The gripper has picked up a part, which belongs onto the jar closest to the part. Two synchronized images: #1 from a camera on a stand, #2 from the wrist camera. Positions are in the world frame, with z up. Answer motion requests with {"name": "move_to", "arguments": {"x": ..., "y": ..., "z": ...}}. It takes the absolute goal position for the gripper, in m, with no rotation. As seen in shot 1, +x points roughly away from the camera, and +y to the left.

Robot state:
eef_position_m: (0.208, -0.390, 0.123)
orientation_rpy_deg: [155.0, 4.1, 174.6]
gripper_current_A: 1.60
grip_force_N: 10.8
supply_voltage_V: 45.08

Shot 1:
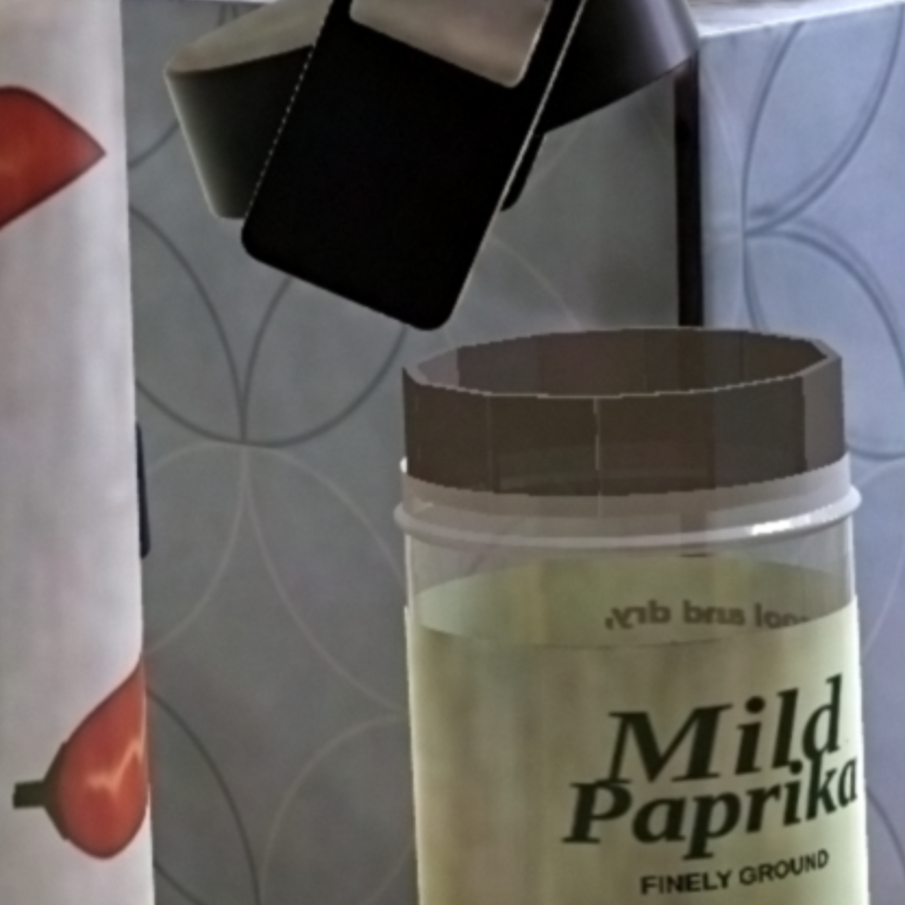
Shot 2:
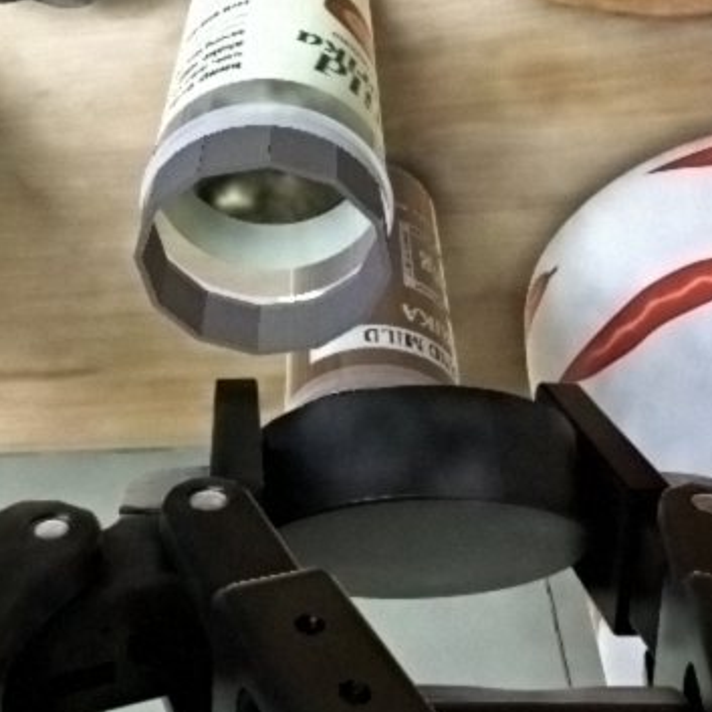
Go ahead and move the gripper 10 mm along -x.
{"name": "move_to", "arguments": {"x": 0.198, "y": -0.390, "z": 0.123}}
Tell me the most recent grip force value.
10.8 N
